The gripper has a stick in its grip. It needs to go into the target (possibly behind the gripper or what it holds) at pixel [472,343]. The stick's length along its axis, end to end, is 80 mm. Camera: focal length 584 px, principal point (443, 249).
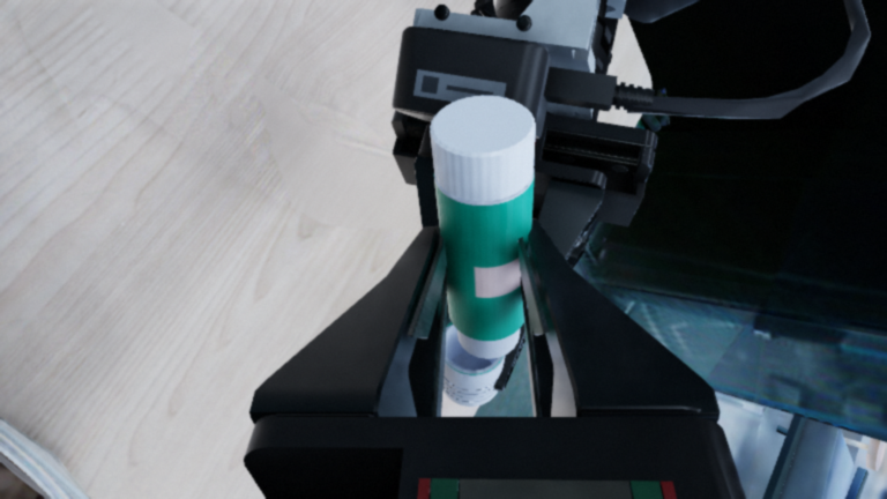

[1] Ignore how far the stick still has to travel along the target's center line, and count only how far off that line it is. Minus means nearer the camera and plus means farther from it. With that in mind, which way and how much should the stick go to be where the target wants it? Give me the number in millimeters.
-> +9 mm
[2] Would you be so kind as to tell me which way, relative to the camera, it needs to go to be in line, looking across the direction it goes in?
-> Away from the camera
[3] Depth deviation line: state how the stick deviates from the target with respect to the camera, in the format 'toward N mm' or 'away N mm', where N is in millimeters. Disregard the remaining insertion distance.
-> toward 9 mm
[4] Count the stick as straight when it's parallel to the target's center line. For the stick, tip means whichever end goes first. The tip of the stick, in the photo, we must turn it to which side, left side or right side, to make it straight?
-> left
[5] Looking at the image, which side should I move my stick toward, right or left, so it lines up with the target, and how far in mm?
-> Left, 5 mm
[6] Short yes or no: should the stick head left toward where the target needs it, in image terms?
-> Yes
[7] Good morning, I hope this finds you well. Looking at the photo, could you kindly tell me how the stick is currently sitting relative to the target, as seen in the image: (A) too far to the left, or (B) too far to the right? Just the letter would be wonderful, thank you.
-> B
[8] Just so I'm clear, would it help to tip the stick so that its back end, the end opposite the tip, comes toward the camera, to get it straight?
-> Yes
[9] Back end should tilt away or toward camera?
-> toward
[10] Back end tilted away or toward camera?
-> away
